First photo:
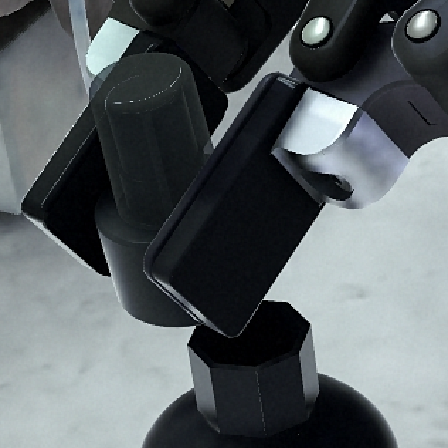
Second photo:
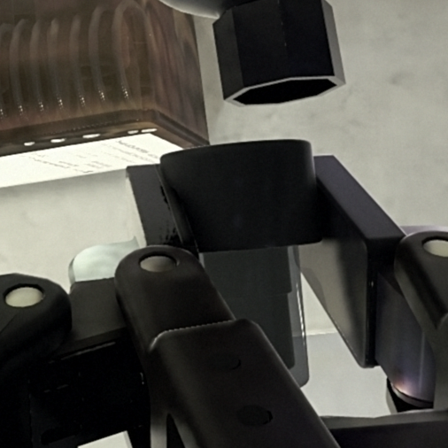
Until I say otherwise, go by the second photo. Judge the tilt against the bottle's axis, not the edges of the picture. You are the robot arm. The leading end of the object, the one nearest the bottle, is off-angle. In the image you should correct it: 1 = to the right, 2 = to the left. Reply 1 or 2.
2
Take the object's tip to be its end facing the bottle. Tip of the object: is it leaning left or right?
Right.
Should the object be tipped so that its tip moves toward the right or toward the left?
Its tip should move toward the left.
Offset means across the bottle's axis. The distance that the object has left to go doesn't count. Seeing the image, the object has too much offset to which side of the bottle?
The left
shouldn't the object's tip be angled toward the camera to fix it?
no
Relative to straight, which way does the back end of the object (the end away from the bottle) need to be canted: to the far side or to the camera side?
Camera side
